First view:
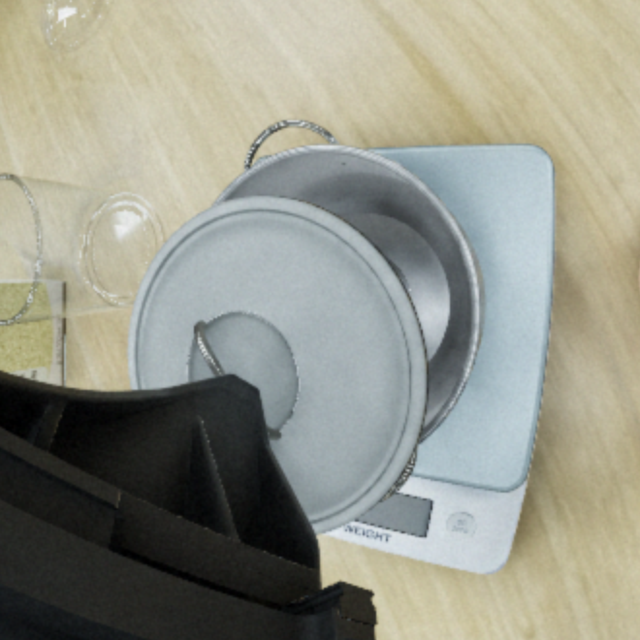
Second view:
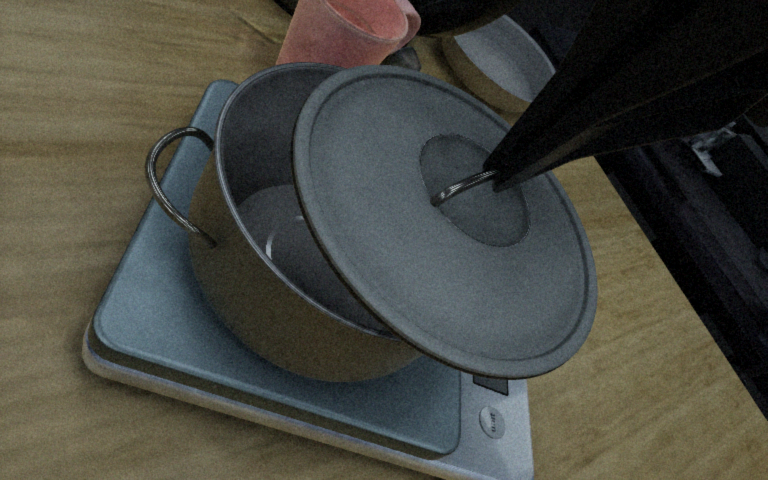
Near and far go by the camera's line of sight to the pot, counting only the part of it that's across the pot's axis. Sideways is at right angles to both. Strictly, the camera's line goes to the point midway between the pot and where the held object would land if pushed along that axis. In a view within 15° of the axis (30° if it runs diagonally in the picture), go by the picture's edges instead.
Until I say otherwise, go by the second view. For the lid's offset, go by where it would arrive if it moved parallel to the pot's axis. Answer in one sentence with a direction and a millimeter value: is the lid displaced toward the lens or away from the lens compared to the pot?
It is displaced 0.9 mm toward the lens.

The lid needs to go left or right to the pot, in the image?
Left

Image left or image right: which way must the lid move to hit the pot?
Image left
